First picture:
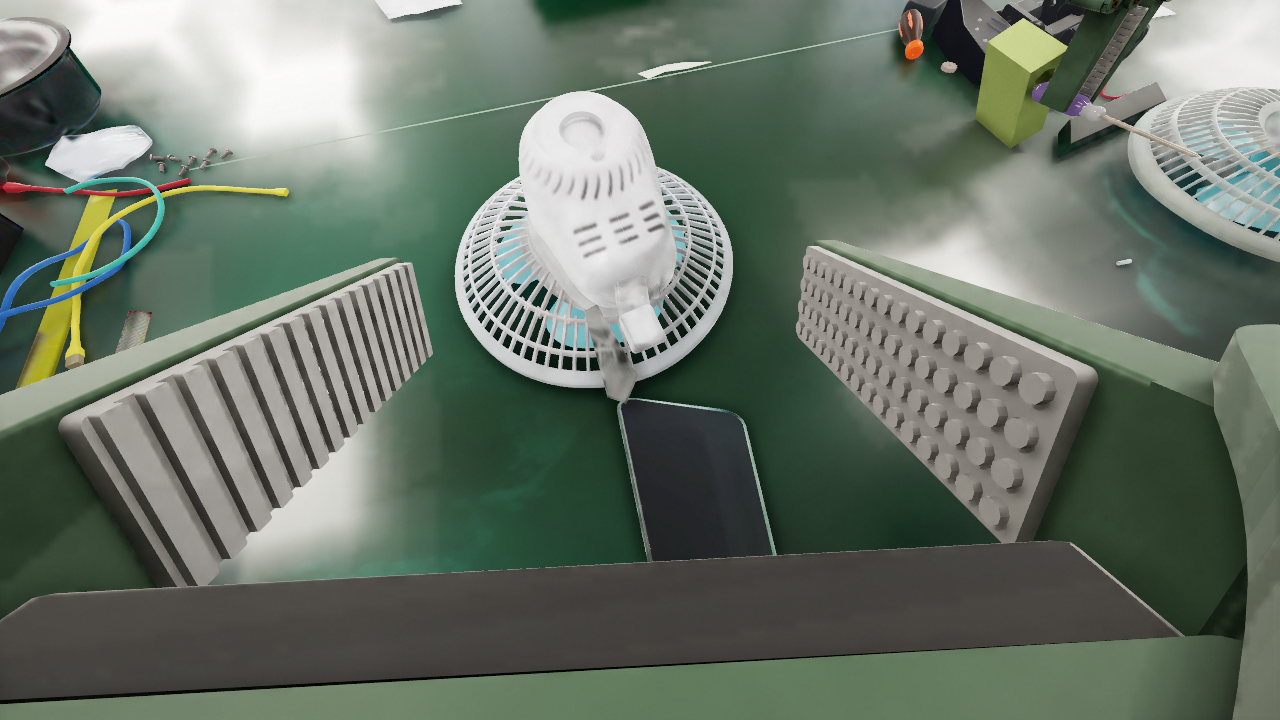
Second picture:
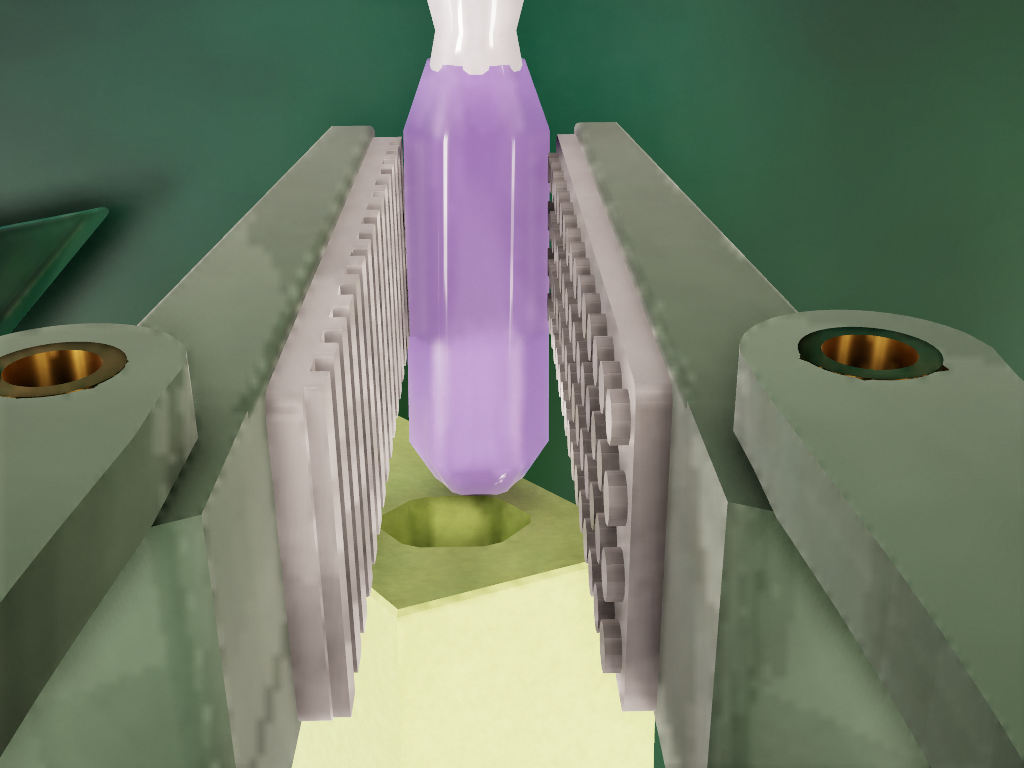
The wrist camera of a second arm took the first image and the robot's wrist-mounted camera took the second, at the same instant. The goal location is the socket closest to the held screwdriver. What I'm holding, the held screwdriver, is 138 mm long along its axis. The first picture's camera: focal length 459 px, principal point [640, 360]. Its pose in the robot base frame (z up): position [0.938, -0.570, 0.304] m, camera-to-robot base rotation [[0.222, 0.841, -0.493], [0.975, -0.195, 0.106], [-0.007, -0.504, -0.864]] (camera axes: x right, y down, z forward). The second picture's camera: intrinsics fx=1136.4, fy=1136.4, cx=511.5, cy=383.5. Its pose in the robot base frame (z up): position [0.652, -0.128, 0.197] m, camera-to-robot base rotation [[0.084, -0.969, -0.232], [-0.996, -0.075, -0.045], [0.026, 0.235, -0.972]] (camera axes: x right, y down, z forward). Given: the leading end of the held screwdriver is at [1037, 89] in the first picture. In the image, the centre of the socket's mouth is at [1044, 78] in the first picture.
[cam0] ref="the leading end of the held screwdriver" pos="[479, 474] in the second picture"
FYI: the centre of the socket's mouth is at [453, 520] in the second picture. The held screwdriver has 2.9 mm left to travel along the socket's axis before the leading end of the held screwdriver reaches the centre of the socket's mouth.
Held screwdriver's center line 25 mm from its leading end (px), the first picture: [1061, 99]
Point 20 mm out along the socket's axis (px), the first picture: [1061, 90]
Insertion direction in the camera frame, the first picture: [-0.31, -0.82, 0.48]
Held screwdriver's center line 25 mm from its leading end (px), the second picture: [477, 274]
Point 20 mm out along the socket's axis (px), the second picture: [450, 347]
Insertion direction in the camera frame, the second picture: [0.01, 0.97, 0.24]
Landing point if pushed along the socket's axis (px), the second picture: [479, 497]
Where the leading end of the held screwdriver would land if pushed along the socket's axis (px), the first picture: [1035, 87]
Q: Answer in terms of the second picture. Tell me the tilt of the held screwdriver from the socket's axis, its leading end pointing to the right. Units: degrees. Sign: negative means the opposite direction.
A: 0
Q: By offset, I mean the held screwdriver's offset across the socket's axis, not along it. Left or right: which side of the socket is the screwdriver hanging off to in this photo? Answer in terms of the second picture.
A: right
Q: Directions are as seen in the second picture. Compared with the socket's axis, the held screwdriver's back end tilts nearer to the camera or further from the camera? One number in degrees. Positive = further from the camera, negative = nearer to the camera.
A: -10
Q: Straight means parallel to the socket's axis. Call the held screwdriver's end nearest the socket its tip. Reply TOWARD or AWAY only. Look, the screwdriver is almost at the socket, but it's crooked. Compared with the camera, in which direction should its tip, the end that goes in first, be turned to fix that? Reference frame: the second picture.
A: TOWARD
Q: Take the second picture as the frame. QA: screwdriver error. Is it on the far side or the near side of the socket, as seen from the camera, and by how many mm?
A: Far side, 7.5 mm
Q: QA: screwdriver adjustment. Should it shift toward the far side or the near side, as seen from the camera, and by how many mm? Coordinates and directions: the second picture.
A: Near side, 7.5 mm
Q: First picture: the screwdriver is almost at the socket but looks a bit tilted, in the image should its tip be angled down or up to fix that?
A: its tip should be angled up.
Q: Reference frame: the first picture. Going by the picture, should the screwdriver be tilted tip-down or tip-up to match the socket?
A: tip-up
